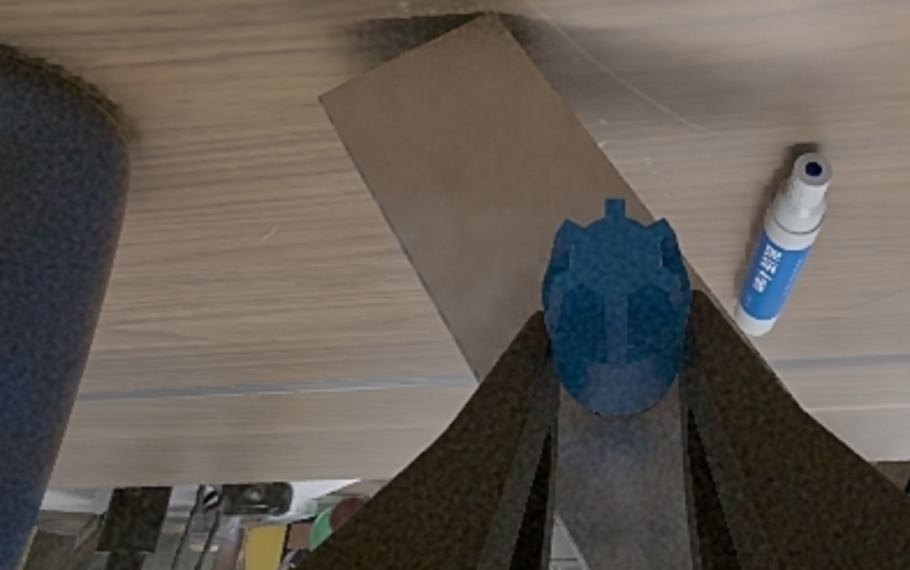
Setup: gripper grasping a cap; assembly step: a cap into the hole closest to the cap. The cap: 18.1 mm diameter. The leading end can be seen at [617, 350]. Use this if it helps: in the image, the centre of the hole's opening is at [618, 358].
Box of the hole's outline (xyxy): [560, 302, 676, 418]
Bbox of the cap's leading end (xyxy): [553, 291, 680, 416]
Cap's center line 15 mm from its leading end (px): [616, 305]
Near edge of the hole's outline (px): [618, 419]
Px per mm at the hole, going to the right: 5.9
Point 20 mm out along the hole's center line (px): [618, 317]
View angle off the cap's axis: 21°
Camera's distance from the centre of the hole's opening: 14.5 cm
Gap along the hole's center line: 24.4 mm
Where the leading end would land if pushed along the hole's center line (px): [617, 396]
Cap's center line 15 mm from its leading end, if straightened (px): [617, 314]

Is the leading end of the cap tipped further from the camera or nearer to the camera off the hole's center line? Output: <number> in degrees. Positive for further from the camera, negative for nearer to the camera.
-4

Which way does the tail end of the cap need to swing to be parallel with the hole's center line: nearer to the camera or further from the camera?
Nearer

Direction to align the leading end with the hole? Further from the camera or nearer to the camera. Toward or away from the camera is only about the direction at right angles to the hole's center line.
Further

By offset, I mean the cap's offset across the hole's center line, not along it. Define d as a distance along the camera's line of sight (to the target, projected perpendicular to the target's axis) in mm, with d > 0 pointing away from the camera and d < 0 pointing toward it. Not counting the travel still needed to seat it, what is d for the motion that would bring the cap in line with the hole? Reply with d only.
6.2
